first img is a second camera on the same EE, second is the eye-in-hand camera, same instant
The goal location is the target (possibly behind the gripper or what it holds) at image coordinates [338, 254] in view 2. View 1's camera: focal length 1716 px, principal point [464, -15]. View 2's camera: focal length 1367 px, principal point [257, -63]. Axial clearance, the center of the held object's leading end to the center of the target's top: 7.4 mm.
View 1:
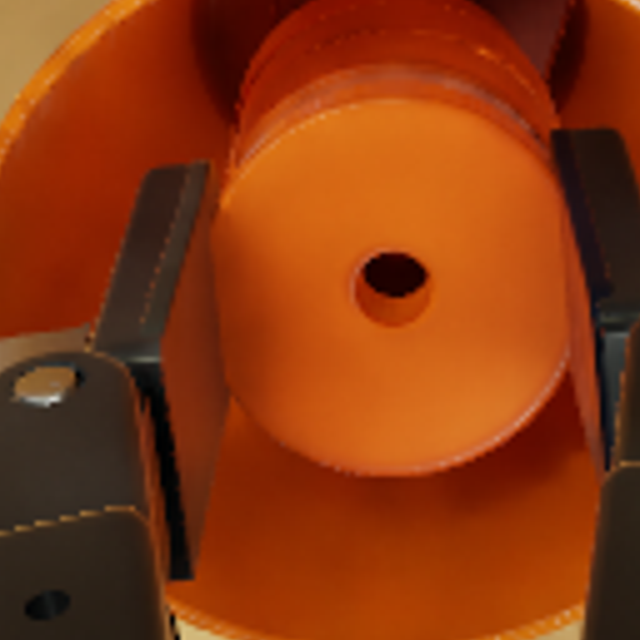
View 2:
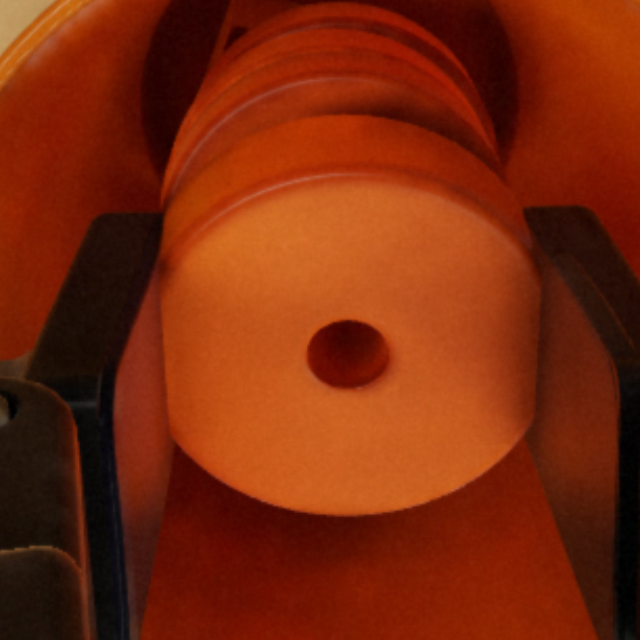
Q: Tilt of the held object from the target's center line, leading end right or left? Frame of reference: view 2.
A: Right
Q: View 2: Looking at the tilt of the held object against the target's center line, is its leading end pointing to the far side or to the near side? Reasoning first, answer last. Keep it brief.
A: If it were straight, the held object would be seen about 23° from end-on
It's seen about 36° from end-on
Its back end leans 36 - 23 = 13° to the far side, so its leading end points to the near side
So: Near side
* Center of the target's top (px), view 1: [397, 228]
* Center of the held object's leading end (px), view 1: [396, 261]
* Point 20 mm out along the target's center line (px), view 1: [397, 327]
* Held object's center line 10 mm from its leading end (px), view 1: [395, 290]
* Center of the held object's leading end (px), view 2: [342, 285]
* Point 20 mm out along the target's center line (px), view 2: [347, 342]
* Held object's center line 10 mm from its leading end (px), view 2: [346, 354]
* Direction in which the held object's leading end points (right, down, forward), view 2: [0.02, -0.37, 0.93]
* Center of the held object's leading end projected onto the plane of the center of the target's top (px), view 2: [338, 255]
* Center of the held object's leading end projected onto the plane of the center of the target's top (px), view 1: [396, 227]
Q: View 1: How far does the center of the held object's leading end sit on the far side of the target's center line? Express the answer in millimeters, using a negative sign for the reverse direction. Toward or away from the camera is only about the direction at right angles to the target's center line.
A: -0.1
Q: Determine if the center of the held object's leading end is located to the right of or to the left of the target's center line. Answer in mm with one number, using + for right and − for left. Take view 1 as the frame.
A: -0.1
